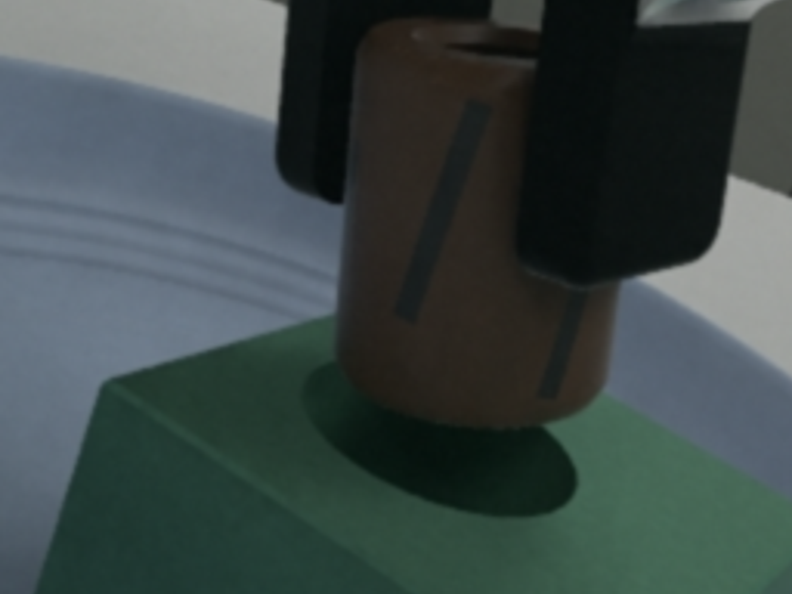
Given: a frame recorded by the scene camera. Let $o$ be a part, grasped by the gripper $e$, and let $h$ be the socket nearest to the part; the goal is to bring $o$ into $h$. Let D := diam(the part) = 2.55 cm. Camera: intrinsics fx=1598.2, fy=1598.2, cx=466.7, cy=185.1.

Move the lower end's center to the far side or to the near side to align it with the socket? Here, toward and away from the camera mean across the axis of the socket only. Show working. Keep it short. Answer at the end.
Lower end at (469, 377), socket at (441, 432)
Gap along the axis ≈ 7.0 mm
Pushed straight in, it lands at (443, 440)
Its miss has a component of 6.8 px to the near side
Scale that way ≈ 4.56 px/mm
Offset = 6.8 / 4.56 = 1.5 mm
=> Far side
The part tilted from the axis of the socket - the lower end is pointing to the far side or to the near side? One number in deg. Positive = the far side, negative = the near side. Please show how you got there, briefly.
If it were straight, the part would be seen about 67° from end-on
It's seen about 68° from end-on
Its tail end leans 68 - 67 = 1° to the far side, so its lower end points to the near side
=> -1
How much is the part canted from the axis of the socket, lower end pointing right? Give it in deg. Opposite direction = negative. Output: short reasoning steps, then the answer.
Lower end at (469, 377)
30 mm back along its center line: (502, 59)
If it were straight, that would be at (585, 80)
The difference has a component of 85.6 px left
At about 11.41 px/mm, that's 85.6 / 11.41 = 7.5 mm
Its tail end leans asin(7.5 / 30) = 14° that way, so its lower end points right
=> 14
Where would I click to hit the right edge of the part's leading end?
(603, 396)
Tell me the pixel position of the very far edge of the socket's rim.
(462, 378)
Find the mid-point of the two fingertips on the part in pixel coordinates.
(486, 224)
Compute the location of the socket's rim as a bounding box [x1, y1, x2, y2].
[301, 357, 576, 517]
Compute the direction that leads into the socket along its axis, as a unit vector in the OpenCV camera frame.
[-0.34, 0.90, 0.28]
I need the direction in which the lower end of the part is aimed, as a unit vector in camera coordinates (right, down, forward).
[-0.10, 0.96, 0.25]
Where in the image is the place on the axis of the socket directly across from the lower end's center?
(465, 369)
